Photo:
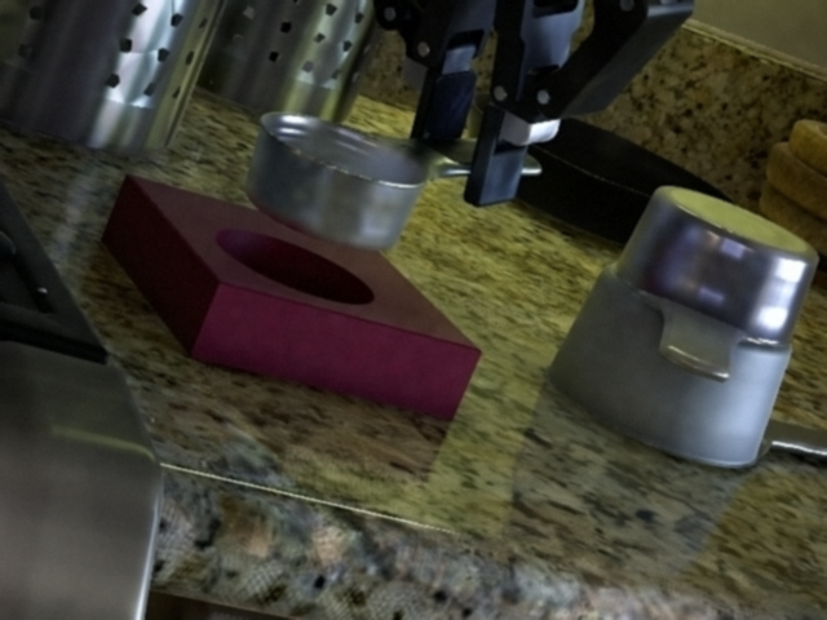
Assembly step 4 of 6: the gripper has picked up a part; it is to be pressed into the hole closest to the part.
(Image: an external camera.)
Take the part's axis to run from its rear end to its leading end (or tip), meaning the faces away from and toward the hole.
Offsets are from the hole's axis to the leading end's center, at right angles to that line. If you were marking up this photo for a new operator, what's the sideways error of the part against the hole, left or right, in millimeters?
Right, 1.6 mm
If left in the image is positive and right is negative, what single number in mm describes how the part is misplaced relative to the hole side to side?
-1.6 mm
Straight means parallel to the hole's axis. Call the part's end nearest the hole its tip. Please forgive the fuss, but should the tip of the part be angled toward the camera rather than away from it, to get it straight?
Yes
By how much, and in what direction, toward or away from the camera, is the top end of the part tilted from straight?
3.0° toward the camera
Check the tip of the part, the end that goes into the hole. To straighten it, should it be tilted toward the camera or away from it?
Toward the camera
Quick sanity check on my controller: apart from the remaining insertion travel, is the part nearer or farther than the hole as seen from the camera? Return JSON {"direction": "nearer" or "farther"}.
{"direction": "farther"}
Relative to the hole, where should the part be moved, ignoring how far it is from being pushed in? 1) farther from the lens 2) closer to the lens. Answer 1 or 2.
2
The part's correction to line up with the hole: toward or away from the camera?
Toward
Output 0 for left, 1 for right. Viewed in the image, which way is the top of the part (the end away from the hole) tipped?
0
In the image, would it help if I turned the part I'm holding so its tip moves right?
No
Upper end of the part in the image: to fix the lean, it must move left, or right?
right
